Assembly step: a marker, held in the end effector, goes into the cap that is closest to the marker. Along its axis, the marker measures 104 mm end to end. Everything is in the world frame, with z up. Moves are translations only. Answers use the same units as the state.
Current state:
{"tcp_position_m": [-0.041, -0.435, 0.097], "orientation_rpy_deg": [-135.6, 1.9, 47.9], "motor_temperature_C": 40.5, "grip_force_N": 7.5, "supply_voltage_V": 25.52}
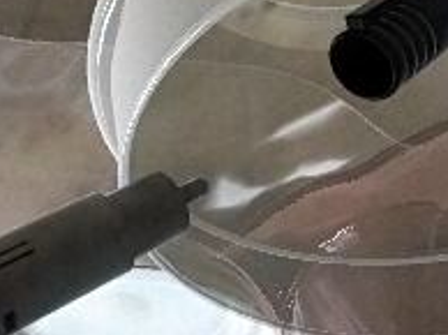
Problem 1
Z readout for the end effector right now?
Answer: 0.097
